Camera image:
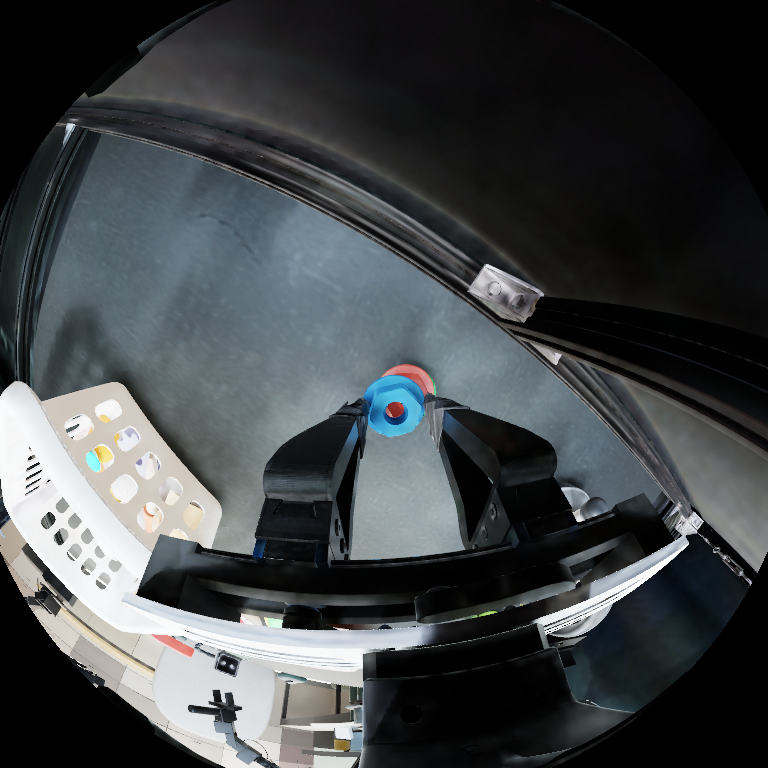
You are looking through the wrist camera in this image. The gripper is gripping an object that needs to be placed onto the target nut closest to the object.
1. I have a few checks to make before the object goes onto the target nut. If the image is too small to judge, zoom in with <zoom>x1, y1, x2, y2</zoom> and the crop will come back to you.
<zoom>330, 340, 470, 480</zoom>
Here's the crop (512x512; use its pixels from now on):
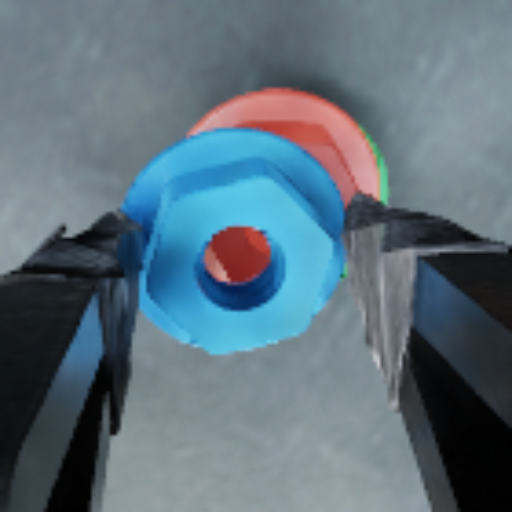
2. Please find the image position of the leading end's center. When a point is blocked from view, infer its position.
[232, 239]
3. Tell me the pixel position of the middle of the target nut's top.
[284, 219]
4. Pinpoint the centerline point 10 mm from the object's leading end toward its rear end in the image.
[238, 262]
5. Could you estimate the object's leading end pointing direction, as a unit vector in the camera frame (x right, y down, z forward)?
[-0.06, -0.24, 0.97]
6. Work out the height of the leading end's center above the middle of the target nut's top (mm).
3
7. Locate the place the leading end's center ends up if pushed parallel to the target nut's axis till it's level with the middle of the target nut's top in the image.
[230, 231]
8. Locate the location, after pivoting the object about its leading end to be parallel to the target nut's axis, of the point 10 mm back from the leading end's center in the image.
[238, 266]
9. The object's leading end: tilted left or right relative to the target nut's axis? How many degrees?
1° left
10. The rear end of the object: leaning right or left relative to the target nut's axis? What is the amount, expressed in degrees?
1° right
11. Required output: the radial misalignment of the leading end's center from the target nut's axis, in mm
8
